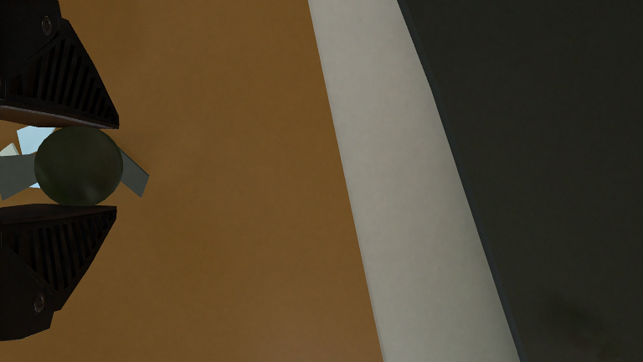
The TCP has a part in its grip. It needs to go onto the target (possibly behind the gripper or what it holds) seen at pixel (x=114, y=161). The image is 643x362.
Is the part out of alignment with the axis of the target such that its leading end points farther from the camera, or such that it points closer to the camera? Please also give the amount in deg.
farther, 9 deg
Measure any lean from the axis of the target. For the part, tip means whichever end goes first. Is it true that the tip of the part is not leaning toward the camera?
Yes
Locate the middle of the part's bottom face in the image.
(82, 165)
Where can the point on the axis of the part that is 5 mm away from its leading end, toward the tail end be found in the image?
(78, 167)
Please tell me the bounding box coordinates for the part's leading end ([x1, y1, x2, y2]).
[39, 125, 123, 204]
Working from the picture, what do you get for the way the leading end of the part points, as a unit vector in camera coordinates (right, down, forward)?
[-0.16, -0.13, 0.98]
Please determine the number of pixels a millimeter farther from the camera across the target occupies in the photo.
2.6
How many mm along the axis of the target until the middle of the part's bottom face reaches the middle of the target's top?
30 mm
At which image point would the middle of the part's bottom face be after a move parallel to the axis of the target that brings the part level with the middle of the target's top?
(112, 155)
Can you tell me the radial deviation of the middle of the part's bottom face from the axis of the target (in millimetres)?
2 mm
